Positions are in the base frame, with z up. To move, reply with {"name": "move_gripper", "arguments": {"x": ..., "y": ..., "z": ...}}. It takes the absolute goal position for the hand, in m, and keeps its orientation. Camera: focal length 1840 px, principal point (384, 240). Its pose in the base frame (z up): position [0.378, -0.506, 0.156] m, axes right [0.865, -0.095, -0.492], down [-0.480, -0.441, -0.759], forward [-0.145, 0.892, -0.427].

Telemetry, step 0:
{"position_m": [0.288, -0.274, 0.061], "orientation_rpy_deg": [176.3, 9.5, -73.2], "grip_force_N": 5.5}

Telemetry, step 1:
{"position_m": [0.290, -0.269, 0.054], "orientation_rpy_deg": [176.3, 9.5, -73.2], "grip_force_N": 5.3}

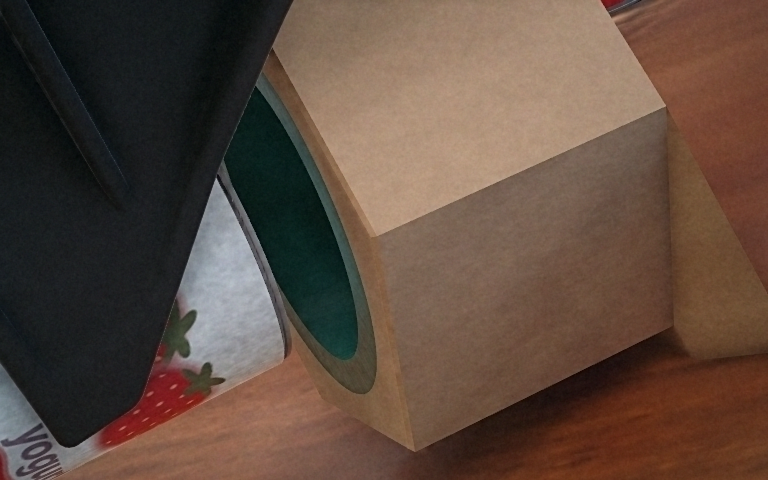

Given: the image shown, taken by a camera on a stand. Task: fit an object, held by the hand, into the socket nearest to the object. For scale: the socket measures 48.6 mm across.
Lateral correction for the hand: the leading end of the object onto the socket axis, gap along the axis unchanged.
{"name": "move_gripper", "arguments": {"x": 0.289, "y": -0.268, "z": 0.051}}
